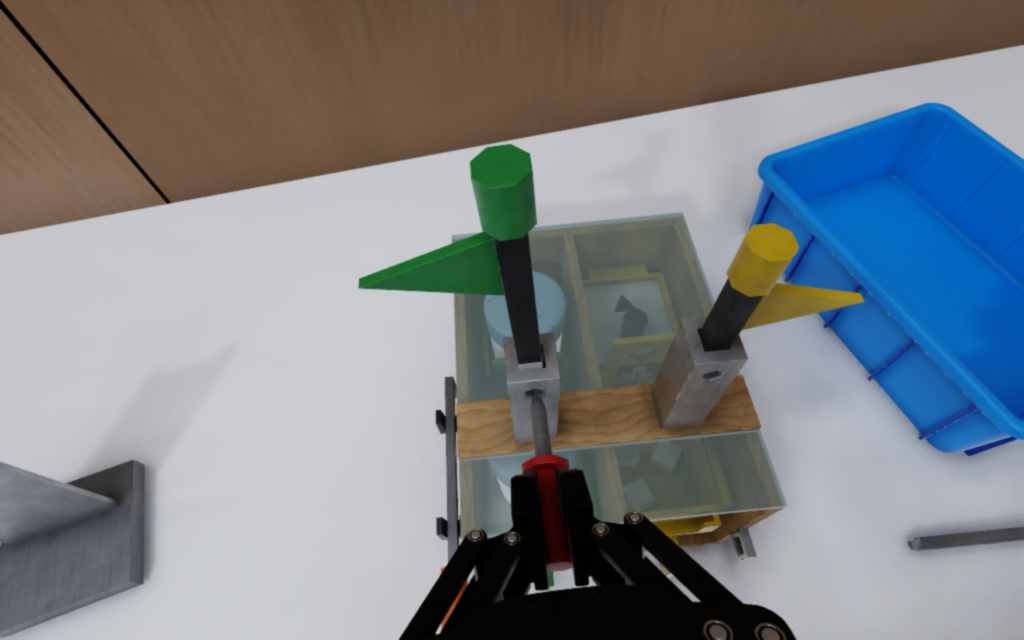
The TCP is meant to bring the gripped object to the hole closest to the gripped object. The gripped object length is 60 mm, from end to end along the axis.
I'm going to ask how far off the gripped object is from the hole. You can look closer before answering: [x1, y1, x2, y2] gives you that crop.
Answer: [460, 360, 600, 500]
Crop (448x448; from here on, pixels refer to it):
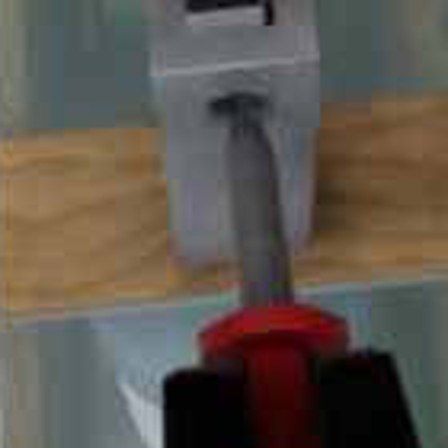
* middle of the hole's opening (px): (238, 108)
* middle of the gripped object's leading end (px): (244, 119)
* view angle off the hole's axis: 66°
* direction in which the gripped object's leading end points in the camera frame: [-0.08, -0.77, 0.63]
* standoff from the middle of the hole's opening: 3.3 mm
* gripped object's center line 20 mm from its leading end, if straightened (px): (264, 283)
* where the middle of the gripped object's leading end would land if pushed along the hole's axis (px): (241, 94)
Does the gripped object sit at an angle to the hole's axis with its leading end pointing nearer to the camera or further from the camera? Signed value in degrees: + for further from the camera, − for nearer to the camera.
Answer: 7
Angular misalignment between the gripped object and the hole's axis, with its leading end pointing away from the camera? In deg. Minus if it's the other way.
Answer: 7
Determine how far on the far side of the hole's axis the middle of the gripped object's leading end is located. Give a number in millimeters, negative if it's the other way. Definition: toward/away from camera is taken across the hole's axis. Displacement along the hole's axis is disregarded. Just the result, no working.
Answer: -4.1
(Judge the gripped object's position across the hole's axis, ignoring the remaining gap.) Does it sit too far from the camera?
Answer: No.
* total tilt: 7°
